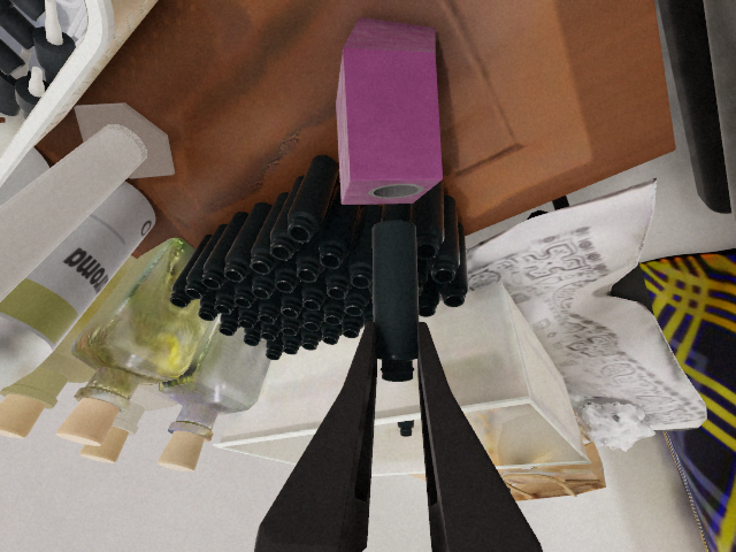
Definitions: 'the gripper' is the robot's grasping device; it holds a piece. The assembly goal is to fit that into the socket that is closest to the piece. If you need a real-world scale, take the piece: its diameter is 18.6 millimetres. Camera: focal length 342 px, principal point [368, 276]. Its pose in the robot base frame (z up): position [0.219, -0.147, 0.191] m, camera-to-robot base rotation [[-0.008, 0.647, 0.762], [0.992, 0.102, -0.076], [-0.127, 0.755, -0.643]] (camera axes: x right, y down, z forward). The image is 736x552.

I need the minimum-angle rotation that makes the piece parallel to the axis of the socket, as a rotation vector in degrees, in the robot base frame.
[-2, 8, 0]

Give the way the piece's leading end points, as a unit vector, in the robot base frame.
[-0.53, -0.12, -0.84]

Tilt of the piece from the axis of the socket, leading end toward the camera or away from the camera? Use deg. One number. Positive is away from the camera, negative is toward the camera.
8

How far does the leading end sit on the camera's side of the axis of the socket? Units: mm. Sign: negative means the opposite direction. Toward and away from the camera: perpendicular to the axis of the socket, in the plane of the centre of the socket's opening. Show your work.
Leading end at [394, 225], socket at [395, 191]
Gap along the axis ≈ 15.2 mm
Pushed straight in, it lands at [392, 190]
Its miss has a component of 1.3 px toward the camera
Scale that way ≈ 0.59 px/mm
Offset = 1.3 / 0.59 = 2.2 mm
=> 2.2

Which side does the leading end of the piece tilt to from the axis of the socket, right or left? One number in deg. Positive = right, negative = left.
2

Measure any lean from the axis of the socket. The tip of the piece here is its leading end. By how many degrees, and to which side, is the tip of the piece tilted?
2° to the right
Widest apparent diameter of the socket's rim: 45 px
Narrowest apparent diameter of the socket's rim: 11 px
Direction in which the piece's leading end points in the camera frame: [-0.01, -0.99, 0.15]
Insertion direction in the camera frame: [-0.06, -1.00, 0.01]
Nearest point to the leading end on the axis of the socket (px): [397, 226]
